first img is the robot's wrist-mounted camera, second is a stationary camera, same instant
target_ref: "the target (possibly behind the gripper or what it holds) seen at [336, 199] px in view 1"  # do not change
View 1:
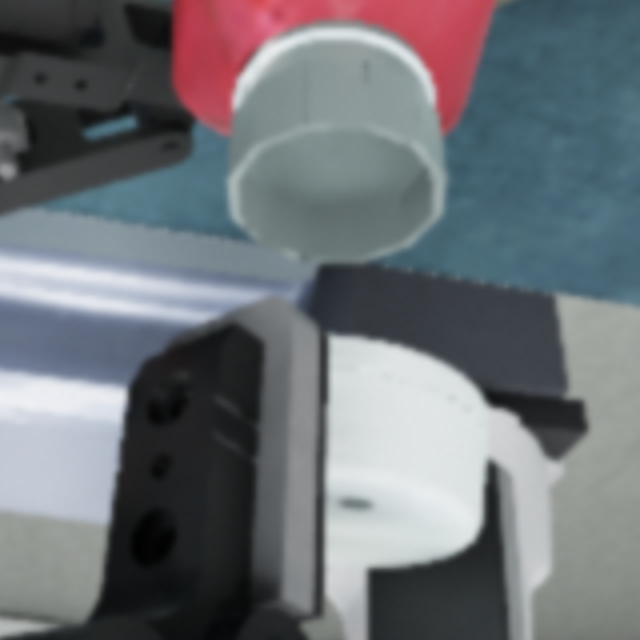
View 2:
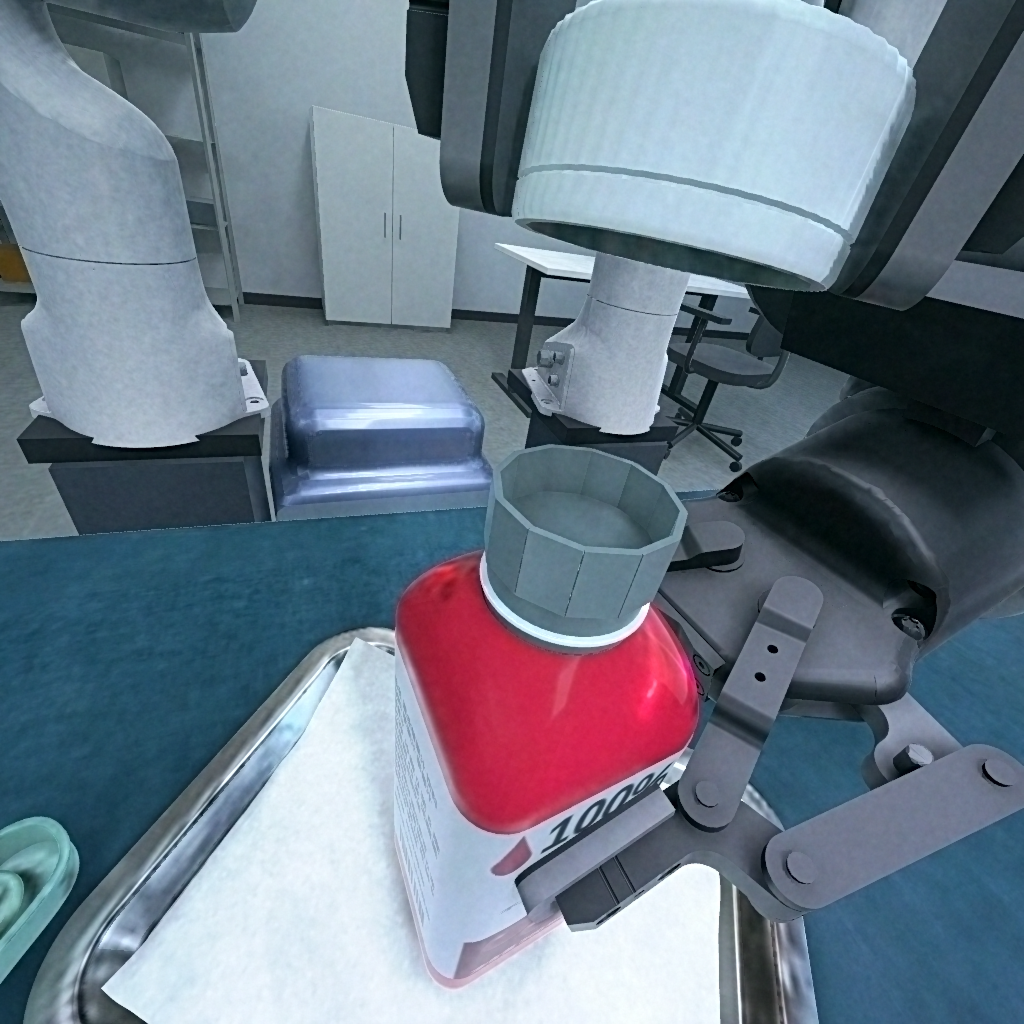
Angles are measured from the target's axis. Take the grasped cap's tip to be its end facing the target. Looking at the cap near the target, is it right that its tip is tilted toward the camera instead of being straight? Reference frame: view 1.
Yes

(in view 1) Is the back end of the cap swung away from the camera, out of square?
Yes

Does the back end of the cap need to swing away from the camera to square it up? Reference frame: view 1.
No

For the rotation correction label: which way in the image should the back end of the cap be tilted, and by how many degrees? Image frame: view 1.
Right, 6°
